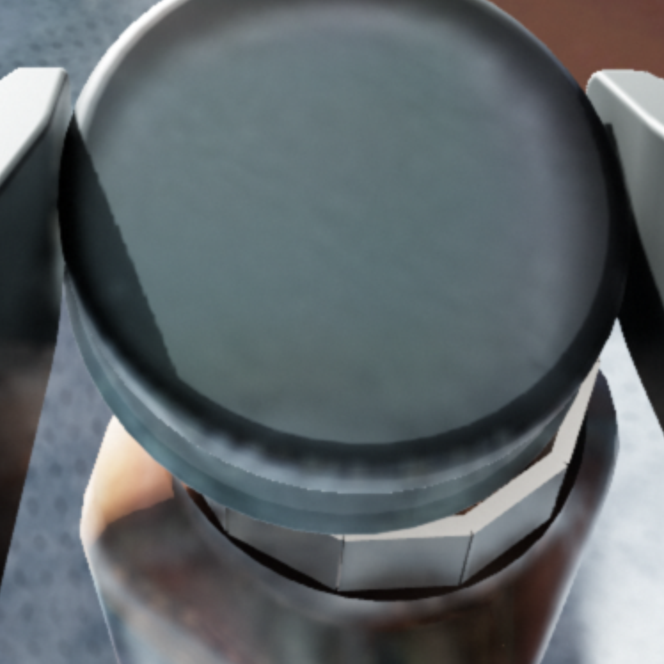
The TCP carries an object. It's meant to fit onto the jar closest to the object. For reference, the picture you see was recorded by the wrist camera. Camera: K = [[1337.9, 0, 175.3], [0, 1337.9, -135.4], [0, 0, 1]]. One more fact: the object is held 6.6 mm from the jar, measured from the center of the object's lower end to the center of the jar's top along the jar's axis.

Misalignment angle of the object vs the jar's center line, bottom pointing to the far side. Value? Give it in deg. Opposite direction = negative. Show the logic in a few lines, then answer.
Bottom at (326, 251)
10 mm back along its center line: (338, 193)
If it were straight, that would be at (332, 175)
The difference has a component of 15.6 px to the near side
At about 11.03 px/mm, that's 15.6 / 11.03 = 1.4 mm
Its rear end leans asin(1.4 / 10) = 8° that way, so its bottom points to the far side
Answer: 8
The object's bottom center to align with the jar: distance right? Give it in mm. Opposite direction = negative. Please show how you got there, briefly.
Bottom at (326, 251), jar at (372, 317)
Gap along the axis ≈ 6.6 mm
Pushed straight on, it lands at (323, 297)
Its miss has a component of 51.0 px left
Scale that way ≈ 12.26 px/mm
Offset = 51.0 / 12.26 = 4.2 mm
Answer: 4.2
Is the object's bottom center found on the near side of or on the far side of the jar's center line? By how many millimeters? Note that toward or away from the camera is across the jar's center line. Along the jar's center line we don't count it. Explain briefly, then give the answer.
Bottom at (326, 251), jar at (372, 317)
Gap along the axis ≈ 6.6 mm
Pushed straight on, it lands at (323, 297)
Its miss has a component of 12.9 px to the far side
Scale that way ≈ 10.8 px/mm
Offset = 12.9 / 10.8 = 1.2 mm
Answer: 1.2 mm to the far side
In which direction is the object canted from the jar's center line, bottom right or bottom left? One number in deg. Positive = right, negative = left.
-3
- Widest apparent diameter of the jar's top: 448 px
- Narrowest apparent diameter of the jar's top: 390 px
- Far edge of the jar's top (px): (386, 143)
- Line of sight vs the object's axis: 26°
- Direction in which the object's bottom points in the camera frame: [0.00, 0.66, 0.75]
